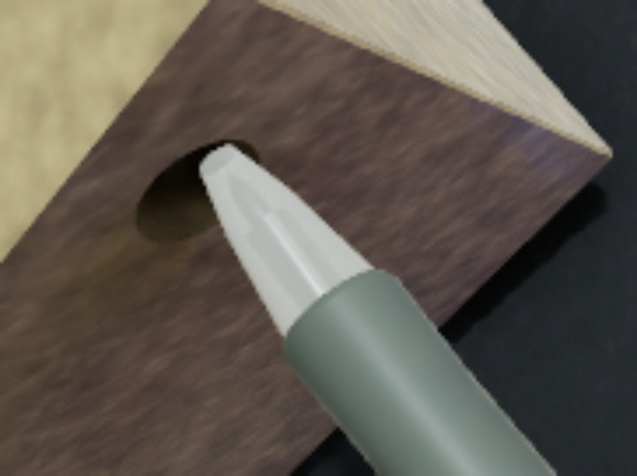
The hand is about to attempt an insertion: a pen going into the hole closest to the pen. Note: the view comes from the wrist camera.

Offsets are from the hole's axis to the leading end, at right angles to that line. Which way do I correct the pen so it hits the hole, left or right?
left
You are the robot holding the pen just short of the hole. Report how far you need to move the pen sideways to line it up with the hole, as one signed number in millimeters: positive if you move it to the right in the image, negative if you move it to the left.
-3 mm
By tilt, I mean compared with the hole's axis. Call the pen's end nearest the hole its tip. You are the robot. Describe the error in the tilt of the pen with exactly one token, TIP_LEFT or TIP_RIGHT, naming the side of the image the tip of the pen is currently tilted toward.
TIP_LEFT
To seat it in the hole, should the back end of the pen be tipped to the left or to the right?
left
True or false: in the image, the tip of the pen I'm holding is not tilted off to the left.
False
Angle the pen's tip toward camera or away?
away
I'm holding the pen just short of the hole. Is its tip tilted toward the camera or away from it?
Toward the camera.
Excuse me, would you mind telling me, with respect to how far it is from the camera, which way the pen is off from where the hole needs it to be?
Too near the camera
